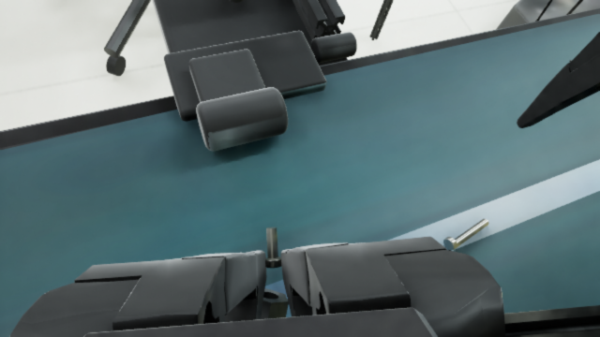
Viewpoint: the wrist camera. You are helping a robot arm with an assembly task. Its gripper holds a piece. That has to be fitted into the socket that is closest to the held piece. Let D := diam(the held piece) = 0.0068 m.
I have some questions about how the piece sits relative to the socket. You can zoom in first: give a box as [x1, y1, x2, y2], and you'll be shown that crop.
[230, 220, 330, 320]
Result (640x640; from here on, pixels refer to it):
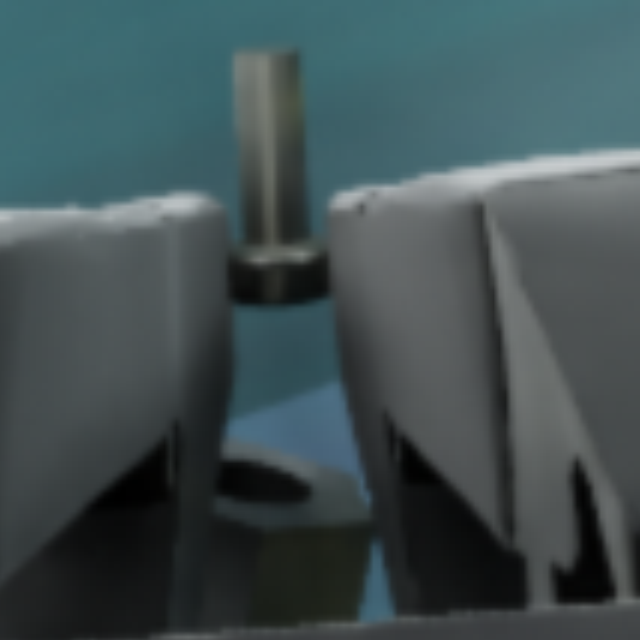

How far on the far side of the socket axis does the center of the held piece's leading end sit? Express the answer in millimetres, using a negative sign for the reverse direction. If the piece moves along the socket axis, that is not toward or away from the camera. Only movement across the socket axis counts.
0.1

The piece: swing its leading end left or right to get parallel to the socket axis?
Left

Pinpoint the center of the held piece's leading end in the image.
[281, 295]

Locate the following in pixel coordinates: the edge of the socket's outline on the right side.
[313, 493]

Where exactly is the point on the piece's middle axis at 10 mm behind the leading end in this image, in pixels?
[272, 123]

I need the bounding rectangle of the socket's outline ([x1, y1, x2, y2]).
[183, 457, 313, 505]

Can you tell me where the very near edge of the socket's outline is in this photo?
[244, 501]

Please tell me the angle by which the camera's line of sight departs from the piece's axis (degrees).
76°

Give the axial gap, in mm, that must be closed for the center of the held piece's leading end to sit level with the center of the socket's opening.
10.9 mm

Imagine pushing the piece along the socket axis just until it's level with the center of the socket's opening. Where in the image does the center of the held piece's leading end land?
[245, 479]

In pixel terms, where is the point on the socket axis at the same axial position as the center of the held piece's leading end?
[285, 296]

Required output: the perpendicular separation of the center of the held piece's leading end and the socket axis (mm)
0.2 mm
